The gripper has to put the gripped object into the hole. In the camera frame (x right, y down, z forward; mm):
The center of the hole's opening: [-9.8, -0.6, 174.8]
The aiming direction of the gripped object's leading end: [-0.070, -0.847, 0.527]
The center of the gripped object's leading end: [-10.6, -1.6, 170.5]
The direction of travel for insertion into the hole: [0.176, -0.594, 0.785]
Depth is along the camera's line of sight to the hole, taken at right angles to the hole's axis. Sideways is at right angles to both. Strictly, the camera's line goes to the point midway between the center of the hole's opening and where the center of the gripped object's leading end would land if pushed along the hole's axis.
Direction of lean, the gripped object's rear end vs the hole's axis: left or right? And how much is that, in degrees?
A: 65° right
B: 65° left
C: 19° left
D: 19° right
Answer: D
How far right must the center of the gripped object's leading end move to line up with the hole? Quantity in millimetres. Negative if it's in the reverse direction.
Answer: 1.3
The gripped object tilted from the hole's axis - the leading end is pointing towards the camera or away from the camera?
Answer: towards
